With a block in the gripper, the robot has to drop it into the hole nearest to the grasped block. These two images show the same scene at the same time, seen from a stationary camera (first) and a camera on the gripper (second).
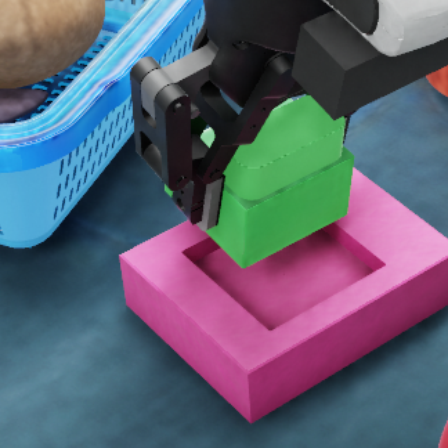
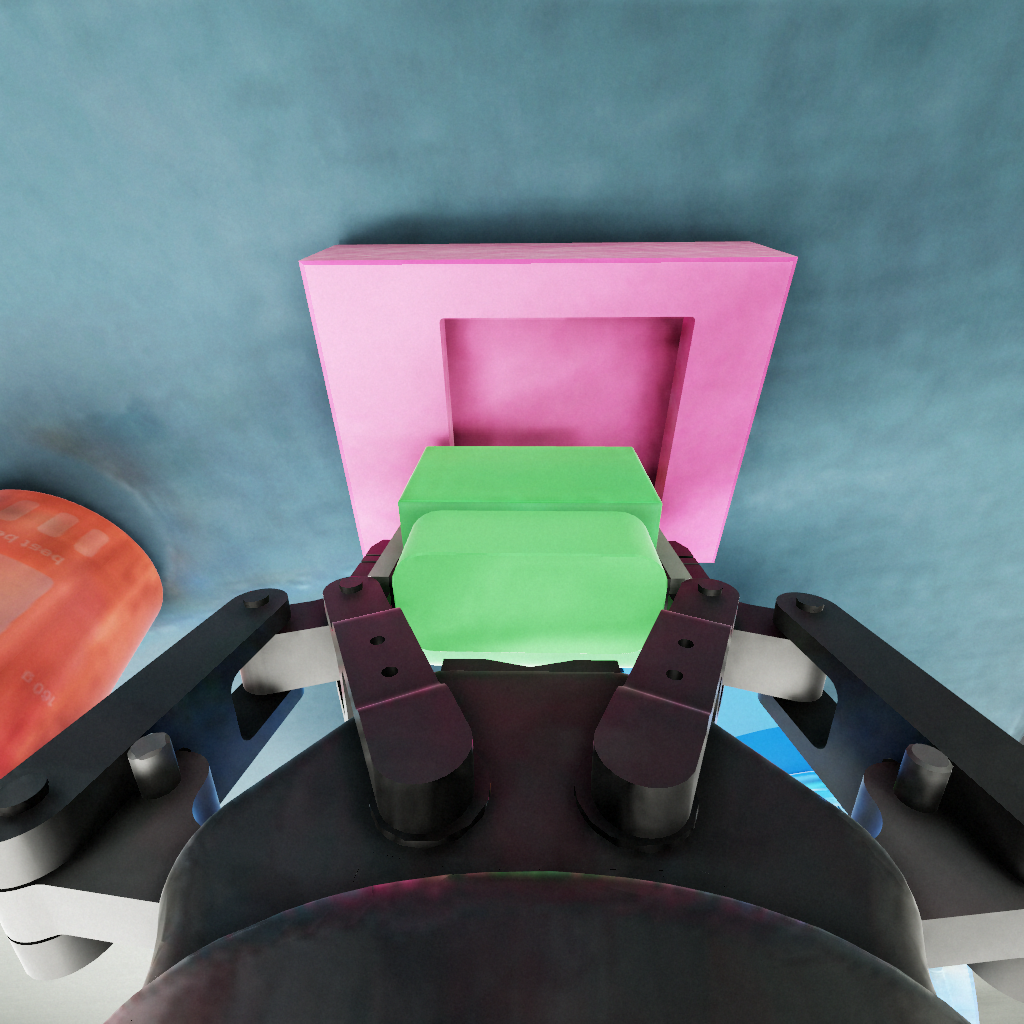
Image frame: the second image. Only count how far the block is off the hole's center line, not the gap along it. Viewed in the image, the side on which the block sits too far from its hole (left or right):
Left
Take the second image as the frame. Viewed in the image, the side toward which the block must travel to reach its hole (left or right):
Right
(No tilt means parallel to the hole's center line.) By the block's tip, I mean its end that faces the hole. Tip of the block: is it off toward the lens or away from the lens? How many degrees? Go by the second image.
Away from the lens, 7°
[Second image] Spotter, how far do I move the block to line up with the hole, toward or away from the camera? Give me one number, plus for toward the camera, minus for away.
+31.8 mm
